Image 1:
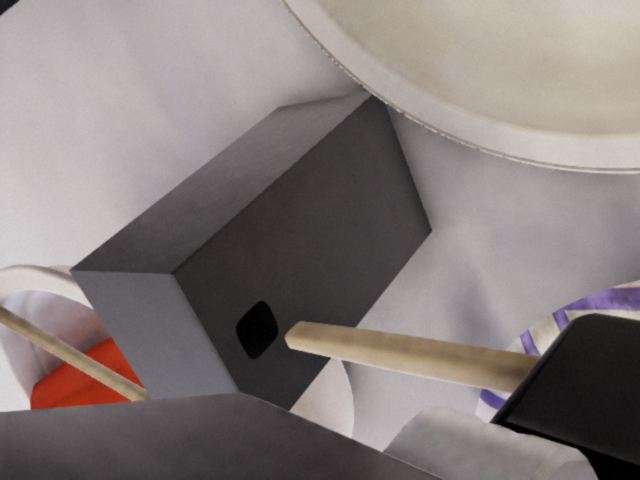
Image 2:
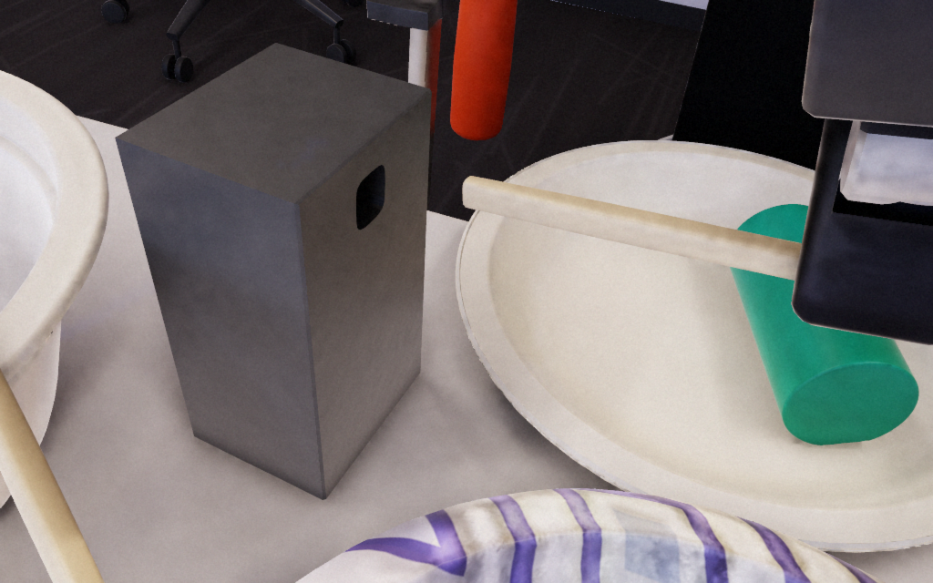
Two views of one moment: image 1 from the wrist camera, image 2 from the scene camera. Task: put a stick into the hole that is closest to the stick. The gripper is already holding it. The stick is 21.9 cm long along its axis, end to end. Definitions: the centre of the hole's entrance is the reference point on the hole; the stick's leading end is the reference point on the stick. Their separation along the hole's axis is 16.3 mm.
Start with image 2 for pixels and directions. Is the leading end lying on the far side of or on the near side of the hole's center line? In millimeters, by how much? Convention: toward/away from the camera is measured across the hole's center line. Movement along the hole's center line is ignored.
1 mm to the far side
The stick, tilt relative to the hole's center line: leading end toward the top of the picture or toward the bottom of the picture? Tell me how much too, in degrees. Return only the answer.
6° down
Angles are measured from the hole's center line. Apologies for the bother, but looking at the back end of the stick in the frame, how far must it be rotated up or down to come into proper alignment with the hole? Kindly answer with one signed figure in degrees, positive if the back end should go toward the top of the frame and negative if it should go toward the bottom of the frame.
-6°
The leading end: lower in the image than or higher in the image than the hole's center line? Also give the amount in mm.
6 mm higher
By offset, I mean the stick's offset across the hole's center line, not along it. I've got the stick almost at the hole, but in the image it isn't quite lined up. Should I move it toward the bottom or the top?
bottom
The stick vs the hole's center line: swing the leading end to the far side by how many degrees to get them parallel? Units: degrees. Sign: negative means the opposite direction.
-2
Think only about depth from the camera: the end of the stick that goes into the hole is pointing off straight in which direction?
Away from the camera
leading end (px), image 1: [294, 334]
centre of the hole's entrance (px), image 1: [257, 329]
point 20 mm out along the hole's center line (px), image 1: [332, 337]
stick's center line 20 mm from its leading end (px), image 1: [374, 348]
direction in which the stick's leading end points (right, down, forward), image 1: [-0.68, -0.02, 0.73]
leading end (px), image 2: [465, 191]
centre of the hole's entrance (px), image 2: [370, 197]
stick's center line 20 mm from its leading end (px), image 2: [577, 215]
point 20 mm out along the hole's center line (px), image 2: [471, 233]
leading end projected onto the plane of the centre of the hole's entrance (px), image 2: [383, 163]
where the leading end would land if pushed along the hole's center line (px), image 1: [234, 328]
